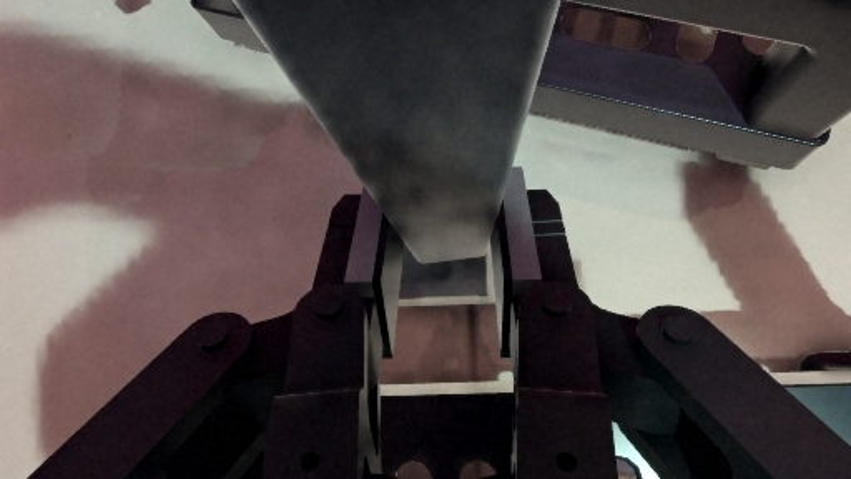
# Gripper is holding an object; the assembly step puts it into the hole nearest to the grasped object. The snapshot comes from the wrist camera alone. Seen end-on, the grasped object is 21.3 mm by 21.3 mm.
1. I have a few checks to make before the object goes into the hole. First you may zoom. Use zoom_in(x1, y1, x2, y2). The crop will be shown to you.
zoom_in(340, 30, 600, 290)
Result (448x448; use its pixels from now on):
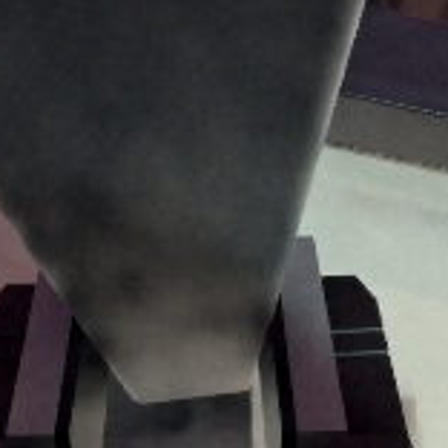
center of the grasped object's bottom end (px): [185, 336]
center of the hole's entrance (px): [128, 371]
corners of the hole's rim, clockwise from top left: [67, 314], [187, 307], [191, 430], [69, 435]
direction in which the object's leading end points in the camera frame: [0.06, 0.14, 0.99]
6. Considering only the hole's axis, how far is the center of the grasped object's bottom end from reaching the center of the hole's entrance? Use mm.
Can't tell exactly from nearly end-on: roughly 3 to 23 mm. A side view would help.
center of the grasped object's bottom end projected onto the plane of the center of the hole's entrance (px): [191, 345]
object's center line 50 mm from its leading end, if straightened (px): [137, 268]
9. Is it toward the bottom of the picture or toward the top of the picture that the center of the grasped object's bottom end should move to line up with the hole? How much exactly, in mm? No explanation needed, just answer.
down, 4.5 mm
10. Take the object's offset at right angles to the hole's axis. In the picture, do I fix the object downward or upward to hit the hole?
Fix it downward in the picture.
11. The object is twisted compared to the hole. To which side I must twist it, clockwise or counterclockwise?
Clockwise
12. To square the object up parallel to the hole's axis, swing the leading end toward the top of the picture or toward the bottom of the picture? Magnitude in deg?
down, 0.3 deg
